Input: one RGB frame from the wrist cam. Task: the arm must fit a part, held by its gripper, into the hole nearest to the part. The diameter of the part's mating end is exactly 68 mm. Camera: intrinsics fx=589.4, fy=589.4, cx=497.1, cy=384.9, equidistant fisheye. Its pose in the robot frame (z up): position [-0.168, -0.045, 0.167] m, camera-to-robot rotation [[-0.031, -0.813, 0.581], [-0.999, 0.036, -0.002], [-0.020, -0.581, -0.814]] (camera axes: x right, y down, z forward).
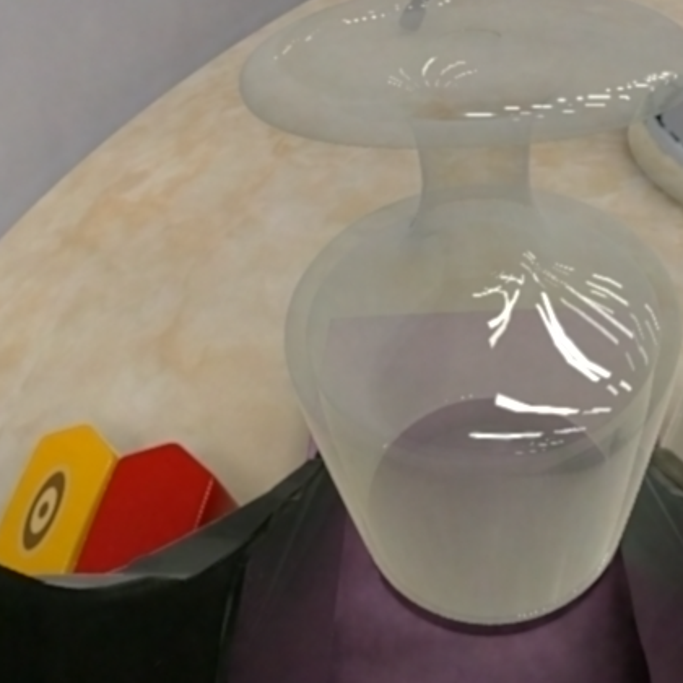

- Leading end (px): (492, 496)
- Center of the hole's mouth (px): (490, 506)
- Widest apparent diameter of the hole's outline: 261 px
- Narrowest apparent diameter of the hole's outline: 237 px
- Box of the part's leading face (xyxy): [361, 393, 623, 624]
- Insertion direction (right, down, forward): [0.02, 0.58, 0.81]
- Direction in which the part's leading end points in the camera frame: [0.02, 0.64, 0.77]
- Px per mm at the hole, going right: 3.8
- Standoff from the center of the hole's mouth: 5 mm
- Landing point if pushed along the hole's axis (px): (492, 504)
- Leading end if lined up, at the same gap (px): (489, 499)
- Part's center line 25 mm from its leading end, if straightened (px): (489, 449)
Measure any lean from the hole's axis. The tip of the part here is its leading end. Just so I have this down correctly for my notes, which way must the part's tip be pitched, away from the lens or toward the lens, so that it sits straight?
Away
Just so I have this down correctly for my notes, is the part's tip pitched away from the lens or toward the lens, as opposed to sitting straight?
Toward
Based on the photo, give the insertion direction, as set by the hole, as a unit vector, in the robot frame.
[0.00, 0.00, -1.00]
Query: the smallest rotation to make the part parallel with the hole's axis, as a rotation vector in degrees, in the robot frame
[0, -4, 0]
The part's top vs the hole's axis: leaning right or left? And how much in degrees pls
0 deg
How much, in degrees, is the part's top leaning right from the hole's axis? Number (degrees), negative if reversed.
0
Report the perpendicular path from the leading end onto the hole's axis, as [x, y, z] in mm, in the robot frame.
[-0.7, 0.6, 0.0]
